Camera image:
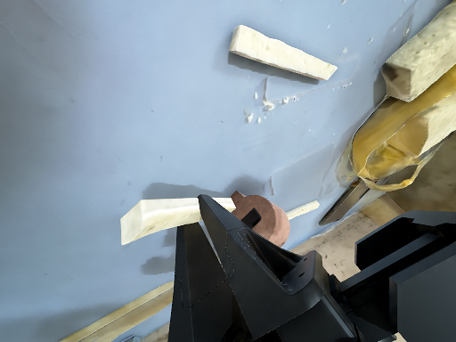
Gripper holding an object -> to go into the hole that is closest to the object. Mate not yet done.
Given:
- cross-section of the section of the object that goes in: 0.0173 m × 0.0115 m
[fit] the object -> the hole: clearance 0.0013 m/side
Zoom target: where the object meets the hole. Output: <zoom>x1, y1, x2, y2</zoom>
<zoom>180, 160, 300, 280</zoom>
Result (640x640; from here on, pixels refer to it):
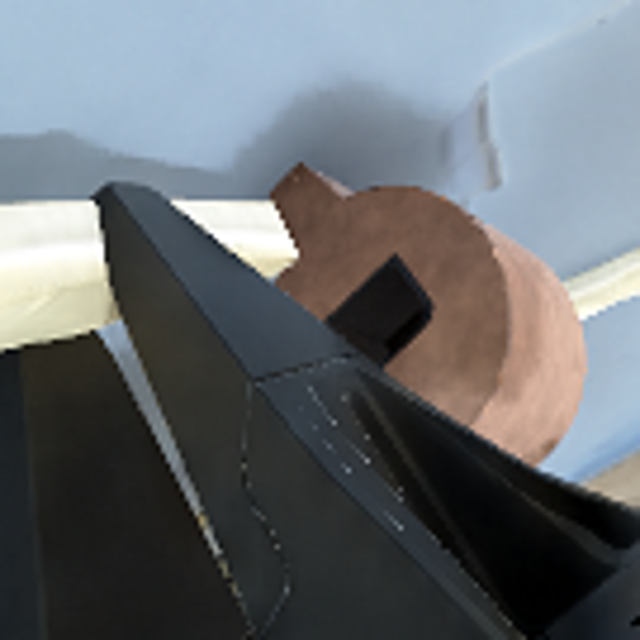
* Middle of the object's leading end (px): (255, 251)
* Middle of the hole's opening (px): (377, 320)
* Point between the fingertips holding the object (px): (65, 233)
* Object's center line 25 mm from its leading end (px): (186, 261)
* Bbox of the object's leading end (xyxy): [207, 200, 305, 302]
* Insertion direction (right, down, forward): [0.59, 0.39, 0.70]
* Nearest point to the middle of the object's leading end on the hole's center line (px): (274, 280)
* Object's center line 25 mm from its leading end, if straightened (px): (162, 213)
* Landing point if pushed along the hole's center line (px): (357, 293)
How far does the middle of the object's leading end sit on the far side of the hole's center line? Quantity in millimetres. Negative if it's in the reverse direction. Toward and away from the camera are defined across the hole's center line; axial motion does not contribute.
6.5
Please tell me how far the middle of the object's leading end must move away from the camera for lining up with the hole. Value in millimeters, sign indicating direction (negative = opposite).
-6.5
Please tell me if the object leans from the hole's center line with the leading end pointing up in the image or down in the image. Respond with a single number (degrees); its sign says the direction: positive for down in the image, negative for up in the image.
-13
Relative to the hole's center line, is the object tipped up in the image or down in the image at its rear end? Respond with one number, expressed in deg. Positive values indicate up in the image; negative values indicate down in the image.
-13
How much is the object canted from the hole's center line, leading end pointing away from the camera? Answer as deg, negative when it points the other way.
17
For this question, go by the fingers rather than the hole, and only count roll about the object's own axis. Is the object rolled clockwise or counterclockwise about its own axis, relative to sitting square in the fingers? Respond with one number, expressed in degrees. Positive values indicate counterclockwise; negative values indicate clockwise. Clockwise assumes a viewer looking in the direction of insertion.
-7
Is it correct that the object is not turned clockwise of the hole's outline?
No
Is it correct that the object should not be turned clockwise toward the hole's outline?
Yes
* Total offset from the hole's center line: 7.4 mm
